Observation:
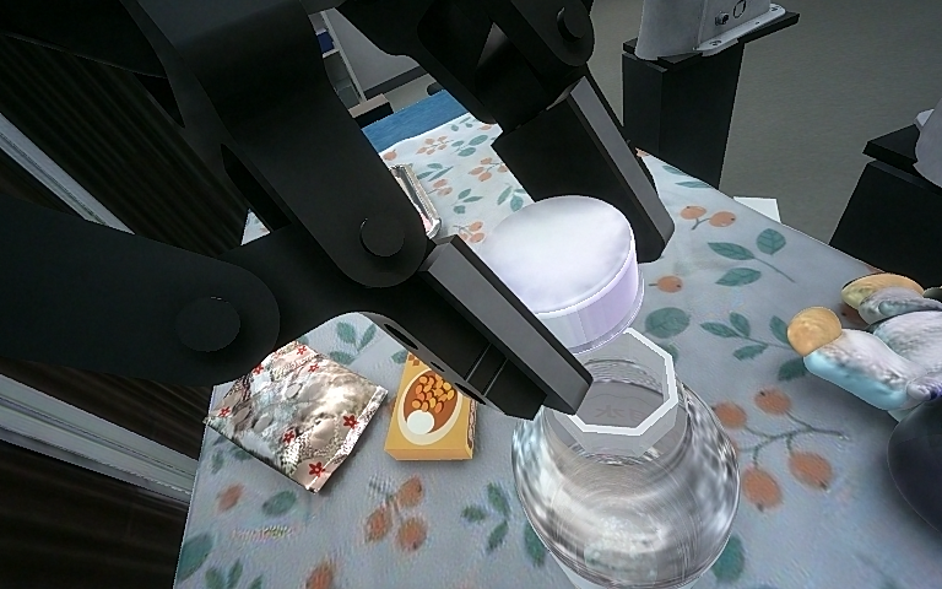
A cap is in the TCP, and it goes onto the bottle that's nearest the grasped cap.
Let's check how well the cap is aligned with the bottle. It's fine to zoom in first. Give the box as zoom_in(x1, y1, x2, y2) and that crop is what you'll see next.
zoom_in(420, 210, 790, 580)
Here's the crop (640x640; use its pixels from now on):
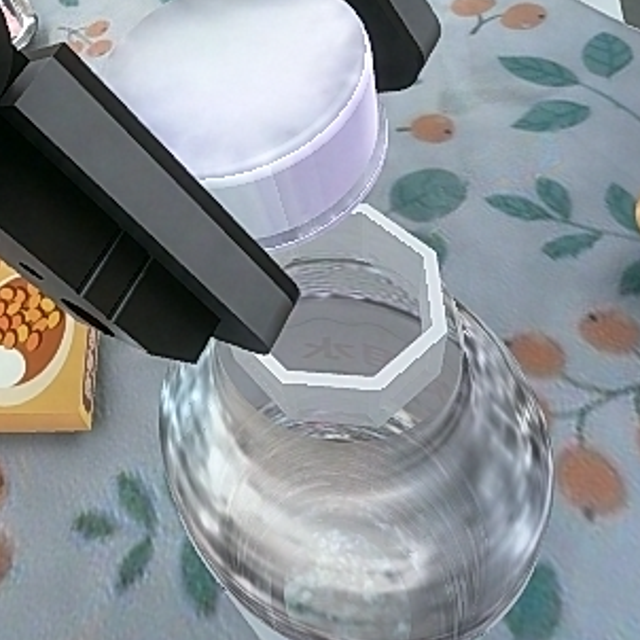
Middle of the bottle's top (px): [327, 286]
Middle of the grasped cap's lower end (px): [245, 143]
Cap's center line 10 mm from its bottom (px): [225, 89]
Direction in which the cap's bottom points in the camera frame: [0.39, 0.60, 0.70]
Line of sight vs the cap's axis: 39.9°
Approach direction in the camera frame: [0.29, 0.66, 0.69]
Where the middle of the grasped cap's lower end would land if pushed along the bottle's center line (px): [257, 204]
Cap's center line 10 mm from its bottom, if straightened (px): [234, 83]
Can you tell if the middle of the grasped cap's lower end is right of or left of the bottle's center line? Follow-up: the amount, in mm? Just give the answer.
7 mm left
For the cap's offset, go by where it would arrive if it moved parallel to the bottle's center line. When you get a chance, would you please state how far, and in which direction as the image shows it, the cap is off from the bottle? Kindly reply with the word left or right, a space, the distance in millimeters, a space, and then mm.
left 7 mm
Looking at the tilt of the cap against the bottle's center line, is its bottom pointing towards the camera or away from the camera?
Away
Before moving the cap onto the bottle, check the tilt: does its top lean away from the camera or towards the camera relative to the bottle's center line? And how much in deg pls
3.4° towards
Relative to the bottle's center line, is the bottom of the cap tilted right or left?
Right
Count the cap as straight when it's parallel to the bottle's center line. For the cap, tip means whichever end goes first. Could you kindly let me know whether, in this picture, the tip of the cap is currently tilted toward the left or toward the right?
The tip is tilted toward the right.
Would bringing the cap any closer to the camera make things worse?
No
